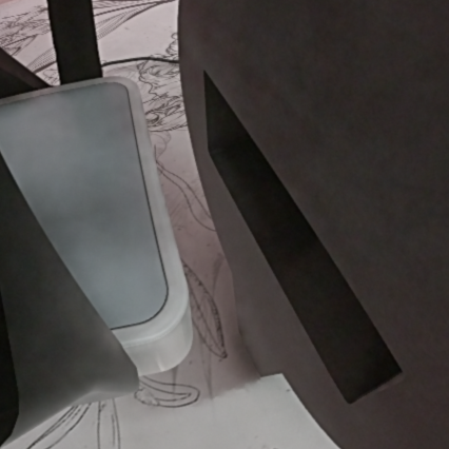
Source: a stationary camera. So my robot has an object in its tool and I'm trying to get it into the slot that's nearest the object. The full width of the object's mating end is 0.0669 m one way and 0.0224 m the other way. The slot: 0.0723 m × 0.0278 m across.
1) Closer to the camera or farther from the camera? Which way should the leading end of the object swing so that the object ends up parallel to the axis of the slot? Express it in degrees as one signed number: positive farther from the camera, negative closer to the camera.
1

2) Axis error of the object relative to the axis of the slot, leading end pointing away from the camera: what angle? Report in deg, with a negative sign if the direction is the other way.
-1

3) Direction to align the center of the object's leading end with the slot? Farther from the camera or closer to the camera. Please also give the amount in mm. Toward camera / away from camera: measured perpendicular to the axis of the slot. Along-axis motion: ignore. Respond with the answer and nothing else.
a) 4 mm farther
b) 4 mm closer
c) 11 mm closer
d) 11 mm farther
c

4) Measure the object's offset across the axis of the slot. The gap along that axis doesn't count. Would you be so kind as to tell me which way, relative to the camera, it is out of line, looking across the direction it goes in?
Away from the camera

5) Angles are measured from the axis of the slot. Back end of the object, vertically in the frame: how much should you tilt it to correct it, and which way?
7°, down

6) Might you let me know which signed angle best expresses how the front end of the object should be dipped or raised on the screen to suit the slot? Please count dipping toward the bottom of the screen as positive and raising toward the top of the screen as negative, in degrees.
-7°

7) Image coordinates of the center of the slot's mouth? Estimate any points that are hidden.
[272, 227]

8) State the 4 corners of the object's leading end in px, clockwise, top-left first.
[137, 76], [194, 309], [197, 349], [145, 140]

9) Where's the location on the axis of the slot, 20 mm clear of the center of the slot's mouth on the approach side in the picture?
[173, 262]

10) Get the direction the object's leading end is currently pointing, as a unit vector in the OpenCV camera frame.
[0.96, -0.18, 0.22]

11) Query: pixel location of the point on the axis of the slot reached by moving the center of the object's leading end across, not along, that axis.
[186, 258]

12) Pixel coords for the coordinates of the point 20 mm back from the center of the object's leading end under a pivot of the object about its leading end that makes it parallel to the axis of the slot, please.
[71, 225]
